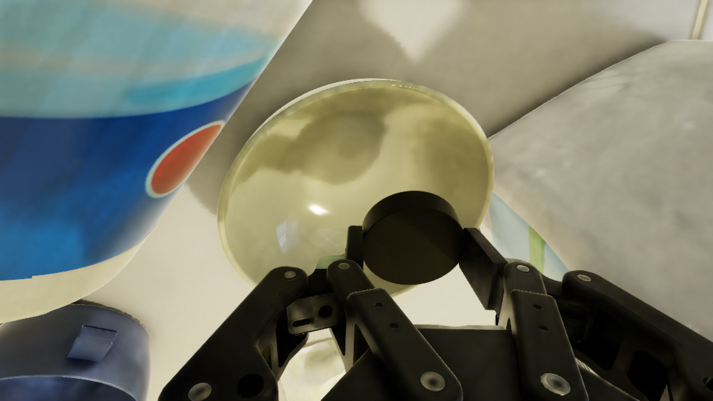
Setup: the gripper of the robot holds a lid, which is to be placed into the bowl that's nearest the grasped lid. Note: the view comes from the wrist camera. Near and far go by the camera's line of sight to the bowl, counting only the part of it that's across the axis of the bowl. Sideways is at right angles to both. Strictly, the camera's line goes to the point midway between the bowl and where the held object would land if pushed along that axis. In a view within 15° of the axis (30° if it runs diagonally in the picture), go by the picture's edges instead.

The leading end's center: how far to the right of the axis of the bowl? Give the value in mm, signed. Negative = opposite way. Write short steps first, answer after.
Leading end at (409, 230), bowl at (365, 222)
Gap along the axis ≈ 8.8 mm
Pushed straight in, it lands at (403, 219)
Its miss has a component of 35.1 px right
Scale that way ≈ 1.93 px/mm
Offset = 35.1 / 1.93 = 18.2 mm
Answer: 18.2

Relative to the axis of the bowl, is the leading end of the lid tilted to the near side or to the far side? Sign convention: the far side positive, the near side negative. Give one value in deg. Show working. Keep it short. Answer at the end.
Leading end at (409, 230)
10 mm back along its center line: (412, 244)
If it were straight, that would be at (417, 244)
The difference has a component of 1.8 px to the near side
At about 1.36 px/mm, that's 1.8 / 1.36 = 1.3 mm
Its rear end leans asin(1.3 / 10) = 7° that way, so its leading end points to the far side
Answer: 7

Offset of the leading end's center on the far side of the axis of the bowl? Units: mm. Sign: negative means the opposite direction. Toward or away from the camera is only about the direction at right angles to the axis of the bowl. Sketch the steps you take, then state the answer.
Leading end at (409, 230), bowl at (365, 222)
Gap along the axis ≈ 8.8 mm
Pushed straight in, it lands at (403, 219)
Its miss has a component of 14.2 px to the far side
Scale that way ≈ 1.39 px/mm
Offset = 14.2 / 1.39 = 10.2 mm
Answer: 10.2

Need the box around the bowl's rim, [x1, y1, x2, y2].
[223, 87, 489, 307]

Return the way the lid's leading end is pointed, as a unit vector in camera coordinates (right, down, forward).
[0.00, -0.57, 0.82]

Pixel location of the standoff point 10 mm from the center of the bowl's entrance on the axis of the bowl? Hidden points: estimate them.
(371, 235)
